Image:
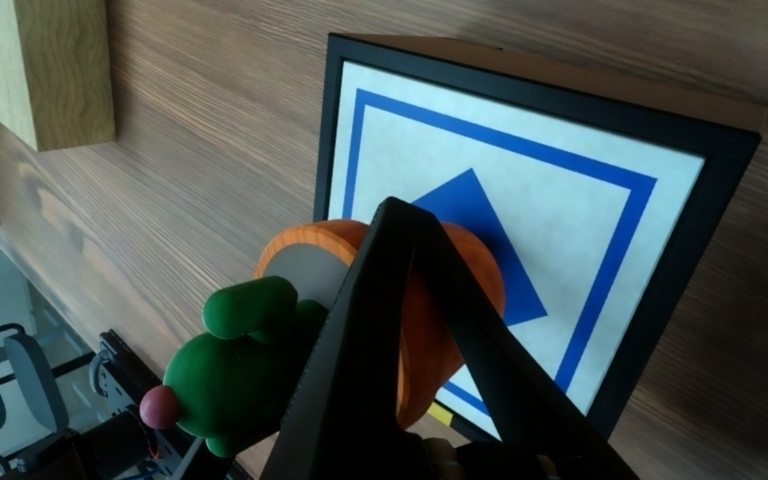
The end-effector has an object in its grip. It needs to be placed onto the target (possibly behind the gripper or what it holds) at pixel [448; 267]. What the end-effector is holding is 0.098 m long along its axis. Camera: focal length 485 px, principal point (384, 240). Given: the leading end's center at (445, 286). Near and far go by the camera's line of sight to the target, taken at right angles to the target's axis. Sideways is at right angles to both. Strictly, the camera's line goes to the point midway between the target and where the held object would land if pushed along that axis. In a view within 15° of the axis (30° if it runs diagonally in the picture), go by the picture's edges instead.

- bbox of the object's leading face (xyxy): [395, 220, 506, 351]
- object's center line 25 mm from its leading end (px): (397, 307)
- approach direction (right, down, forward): [0.61, -0.29, 0.74]
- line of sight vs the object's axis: 38 degrees
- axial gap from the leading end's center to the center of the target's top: 0.0144 m
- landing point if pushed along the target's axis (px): (466, 272)
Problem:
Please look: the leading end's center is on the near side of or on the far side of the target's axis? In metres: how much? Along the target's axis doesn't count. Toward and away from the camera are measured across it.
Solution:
0.0053 m to the near side
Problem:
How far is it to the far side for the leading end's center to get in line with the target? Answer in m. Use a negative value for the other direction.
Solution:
0.0053
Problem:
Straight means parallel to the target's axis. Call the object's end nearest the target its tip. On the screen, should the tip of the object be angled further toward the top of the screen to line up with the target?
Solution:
Yes
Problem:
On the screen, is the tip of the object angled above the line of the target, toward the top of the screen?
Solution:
No
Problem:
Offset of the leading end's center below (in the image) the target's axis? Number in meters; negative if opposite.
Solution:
0.0052
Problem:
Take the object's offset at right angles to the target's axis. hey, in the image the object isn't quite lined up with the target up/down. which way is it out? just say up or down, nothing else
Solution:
down
